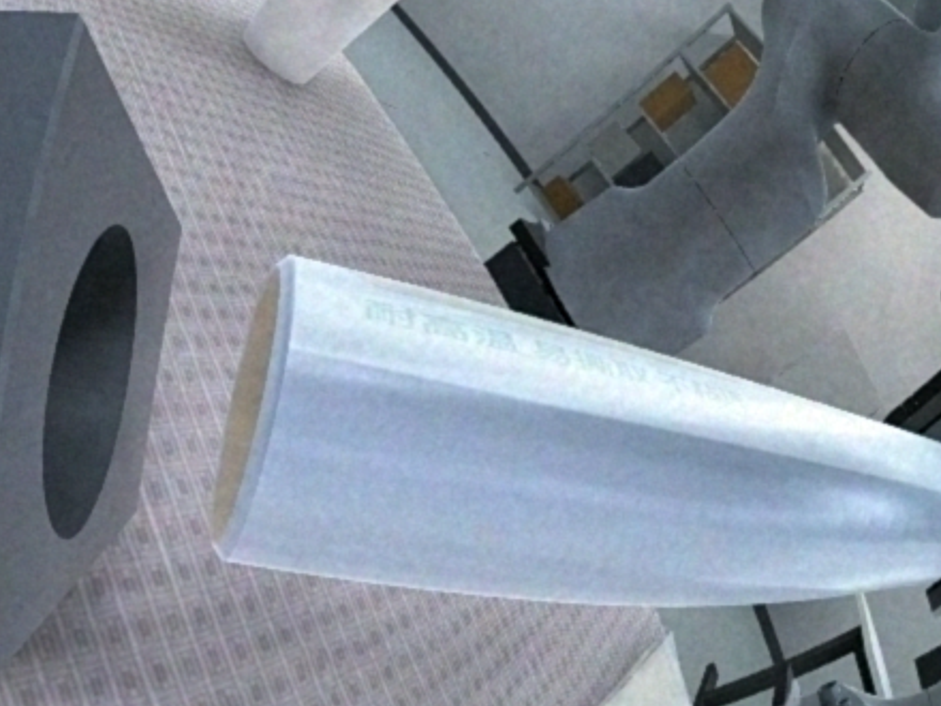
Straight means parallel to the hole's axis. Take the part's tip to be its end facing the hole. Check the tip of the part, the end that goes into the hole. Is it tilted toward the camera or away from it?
Toward the camera
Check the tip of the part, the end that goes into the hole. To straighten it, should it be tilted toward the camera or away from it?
Away from it
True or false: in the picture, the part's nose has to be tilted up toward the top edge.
False
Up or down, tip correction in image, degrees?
Down 2°
